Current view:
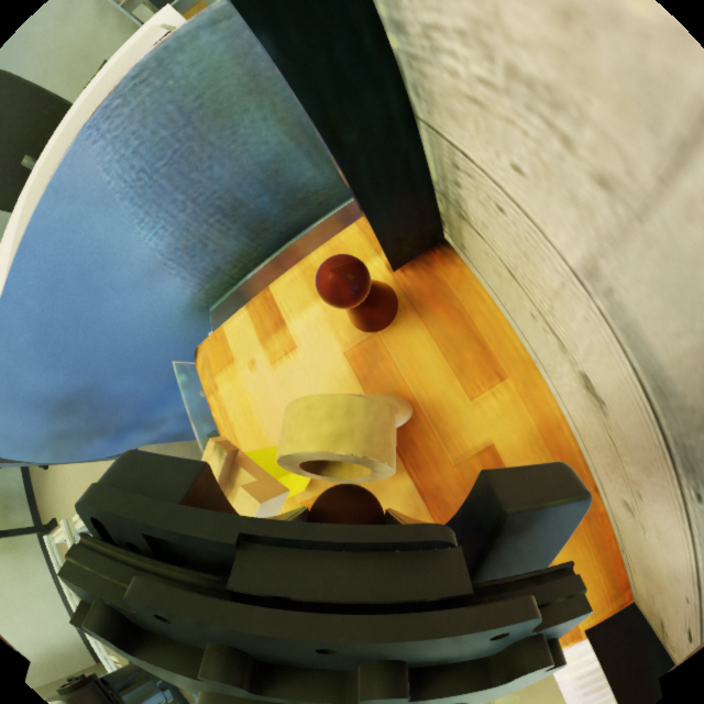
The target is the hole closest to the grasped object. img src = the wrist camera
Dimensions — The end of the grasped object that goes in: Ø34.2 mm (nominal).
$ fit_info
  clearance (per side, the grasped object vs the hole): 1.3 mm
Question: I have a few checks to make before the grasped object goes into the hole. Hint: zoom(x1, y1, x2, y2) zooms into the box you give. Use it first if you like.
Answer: zoom(270, 410, 470, 610)
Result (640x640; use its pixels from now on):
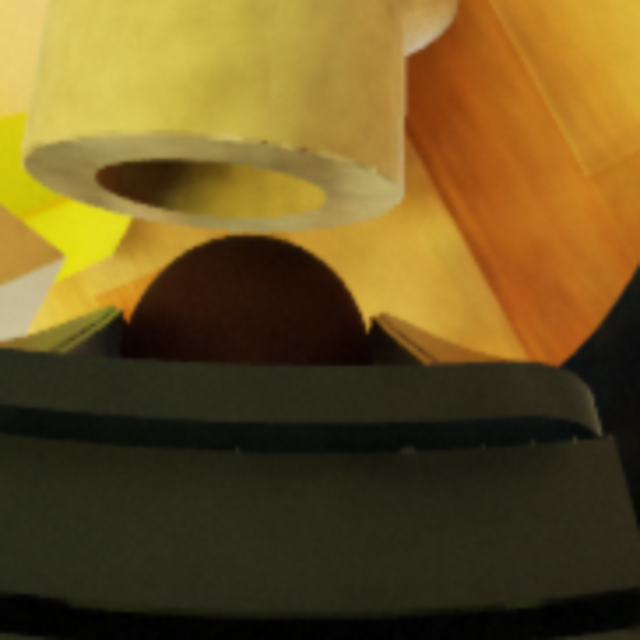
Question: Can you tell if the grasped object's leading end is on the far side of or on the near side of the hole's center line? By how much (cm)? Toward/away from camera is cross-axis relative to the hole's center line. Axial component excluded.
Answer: Can't tell exactly from this view: somewhere between 0.5 cm to the near side and 0.6 cm to the far side. I'd look again from closer, or from another side.
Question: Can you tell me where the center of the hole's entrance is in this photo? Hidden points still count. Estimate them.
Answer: [210, 191]
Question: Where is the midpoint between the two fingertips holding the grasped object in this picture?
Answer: [240, 333]
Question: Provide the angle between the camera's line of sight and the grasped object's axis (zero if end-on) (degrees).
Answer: 79.0
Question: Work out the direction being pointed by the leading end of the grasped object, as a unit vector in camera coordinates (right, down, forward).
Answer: [0.08, -0.82, 0.57]
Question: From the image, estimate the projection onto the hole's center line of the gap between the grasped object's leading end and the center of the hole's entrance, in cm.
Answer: 0.6
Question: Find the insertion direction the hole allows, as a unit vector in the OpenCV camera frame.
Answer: [0.07, -0.82, 0.57]
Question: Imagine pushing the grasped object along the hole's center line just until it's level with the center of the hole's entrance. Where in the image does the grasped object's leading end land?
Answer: [260, 201]
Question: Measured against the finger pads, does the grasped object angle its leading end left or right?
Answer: Right
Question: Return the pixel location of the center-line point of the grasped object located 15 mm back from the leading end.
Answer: [249, 327]
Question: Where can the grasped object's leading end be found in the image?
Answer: [257, 236]
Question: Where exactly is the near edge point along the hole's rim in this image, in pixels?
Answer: [209, 161]
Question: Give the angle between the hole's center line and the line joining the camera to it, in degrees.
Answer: 76.3
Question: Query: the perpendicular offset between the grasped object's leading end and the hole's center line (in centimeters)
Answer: 0.9
